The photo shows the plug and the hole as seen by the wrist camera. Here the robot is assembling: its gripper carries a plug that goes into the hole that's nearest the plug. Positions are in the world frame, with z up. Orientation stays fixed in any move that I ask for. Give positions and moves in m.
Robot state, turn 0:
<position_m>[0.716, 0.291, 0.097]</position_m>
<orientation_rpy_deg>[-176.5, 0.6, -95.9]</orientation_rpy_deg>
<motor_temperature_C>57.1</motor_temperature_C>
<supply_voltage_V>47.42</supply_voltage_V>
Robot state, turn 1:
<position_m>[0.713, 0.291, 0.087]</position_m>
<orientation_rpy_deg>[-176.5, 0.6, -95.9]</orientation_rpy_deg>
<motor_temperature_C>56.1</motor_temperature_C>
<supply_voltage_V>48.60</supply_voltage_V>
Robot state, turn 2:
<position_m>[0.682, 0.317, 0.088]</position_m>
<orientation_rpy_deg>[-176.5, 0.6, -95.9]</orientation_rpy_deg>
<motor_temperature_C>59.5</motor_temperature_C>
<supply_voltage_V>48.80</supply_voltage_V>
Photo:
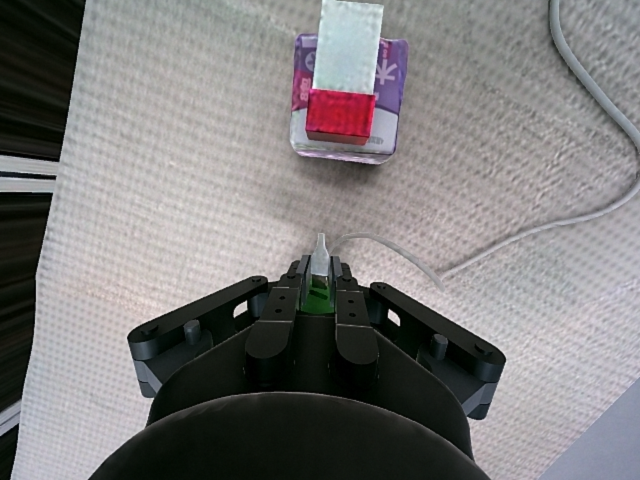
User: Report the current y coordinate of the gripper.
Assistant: 0.317 m
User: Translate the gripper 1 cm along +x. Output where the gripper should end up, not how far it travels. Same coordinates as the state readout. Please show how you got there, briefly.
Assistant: Now at [0.682, 0.317, 0.088]
Move by [0.010, 0.000, 0.000]
x: 0.682 + 0.010 = 0.692
y: 0.317 + 0.000 = 0.317
z: 0.088 + 0.000 = 0.088
Answer: [0.692, 0.317, 0.088]
